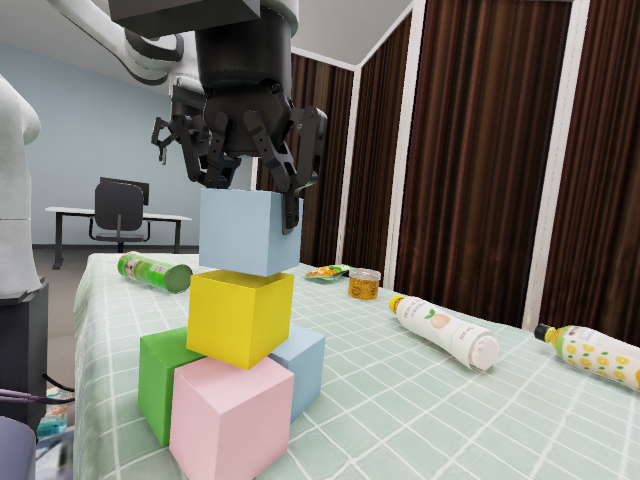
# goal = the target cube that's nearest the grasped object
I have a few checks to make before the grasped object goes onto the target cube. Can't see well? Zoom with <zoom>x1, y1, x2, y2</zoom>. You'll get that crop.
<zoom>180, 120, 370, 310</zoom>
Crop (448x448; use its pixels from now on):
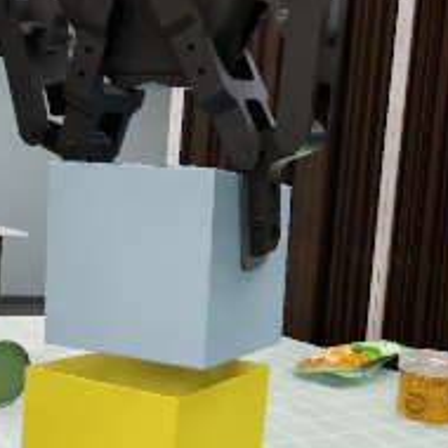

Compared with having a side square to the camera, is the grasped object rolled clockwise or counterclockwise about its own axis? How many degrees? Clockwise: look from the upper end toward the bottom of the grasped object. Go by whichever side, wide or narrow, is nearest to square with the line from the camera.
31.8° clockwise

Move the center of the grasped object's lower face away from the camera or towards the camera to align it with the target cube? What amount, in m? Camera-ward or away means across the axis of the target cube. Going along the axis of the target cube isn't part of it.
Hard to tell from this view: somewhere between 0.004 m towards and 0.014 m away. A closer look or another angle would help.

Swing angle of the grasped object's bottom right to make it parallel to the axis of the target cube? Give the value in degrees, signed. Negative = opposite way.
-1.4

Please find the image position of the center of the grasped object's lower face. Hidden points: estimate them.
[171, 344]

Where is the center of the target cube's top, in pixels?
[157, 364]

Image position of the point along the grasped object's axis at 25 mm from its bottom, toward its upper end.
[175, 284]

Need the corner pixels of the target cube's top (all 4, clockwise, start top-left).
[24, 363], [142, 341], [271, 364], [180, 397]

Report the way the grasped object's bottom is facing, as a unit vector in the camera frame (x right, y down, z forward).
[-0.07, 0.99, 0.08]

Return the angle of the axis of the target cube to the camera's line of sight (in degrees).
77.2

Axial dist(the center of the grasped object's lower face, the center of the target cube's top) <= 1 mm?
no

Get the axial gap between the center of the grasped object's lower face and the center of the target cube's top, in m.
0.009

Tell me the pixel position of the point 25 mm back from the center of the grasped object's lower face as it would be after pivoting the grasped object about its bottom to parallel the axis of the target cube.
[176, 284]

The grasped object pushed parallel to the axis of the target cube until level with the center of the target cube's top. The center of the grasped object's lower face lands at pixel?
[170, 366]

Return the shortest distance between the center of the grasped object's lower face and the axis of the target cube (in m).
0.005

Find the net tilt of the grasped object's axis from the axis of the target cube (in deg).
1.4
